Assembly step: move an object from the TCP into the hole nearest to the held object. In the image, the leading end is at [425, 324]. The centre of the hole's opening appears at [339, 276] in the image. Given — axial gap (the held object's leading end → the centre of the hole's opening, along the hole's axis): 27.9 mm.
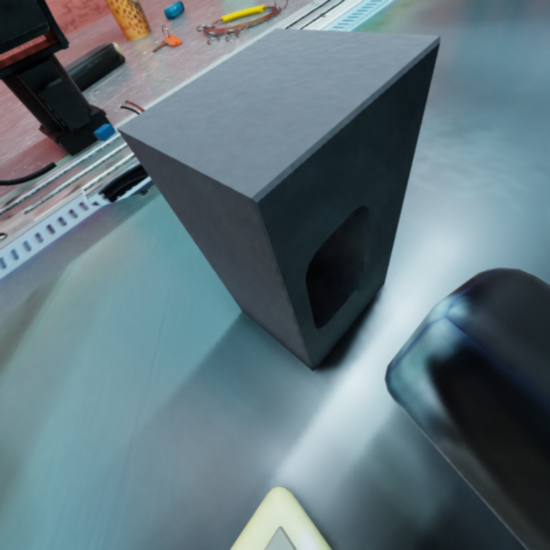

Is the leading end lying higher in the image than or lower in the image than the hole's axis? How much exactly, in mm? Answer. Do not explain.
higher, 0.5 mm
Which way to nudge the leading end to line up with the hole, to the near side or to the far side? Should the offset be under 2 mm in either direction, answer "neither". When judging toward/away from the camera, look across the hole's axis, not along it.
far side
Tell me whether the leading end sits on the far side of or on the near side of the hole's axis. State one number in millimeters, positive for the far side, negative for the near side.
-3.5
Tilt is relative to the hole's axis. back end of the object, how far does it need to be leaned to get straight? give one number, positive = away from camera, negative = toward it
+5°
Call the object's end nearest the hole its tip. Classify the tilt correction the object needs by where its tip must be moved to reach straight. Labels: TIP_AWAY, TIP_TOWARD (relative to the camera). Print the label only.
TIP_TOWARD
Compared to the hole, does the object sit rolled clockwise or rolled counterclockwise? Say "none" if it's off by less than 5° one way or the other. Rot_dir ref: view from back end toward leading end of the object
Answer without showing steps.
clockwise
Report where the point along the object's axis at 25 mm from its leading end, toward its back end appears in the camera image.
[525, 410]
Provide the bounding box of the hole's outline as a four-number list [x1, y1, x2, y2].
[305, 206, 368, 329]
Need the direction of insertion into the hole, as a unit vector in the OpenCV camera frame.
[-0.71, -0.49, 0.51]
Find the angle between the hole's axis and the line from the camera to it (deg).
71°
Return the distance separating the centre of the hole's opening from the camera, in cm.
9.1 cm
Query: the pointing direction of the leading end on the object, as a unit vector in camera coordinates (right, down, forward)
[-0.55, -0.64, 0.54]
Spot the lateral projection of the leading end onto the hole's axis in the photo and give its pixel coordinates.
[424, 326]
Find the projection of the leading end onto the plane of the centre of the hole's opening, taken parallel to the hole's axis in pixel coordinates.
[337, 272]
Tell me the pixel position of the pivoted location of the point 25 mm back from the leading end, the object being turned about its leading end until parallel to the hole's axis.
[540, 391]
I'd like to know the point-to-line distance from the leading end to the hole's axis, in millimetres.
3.5 mm
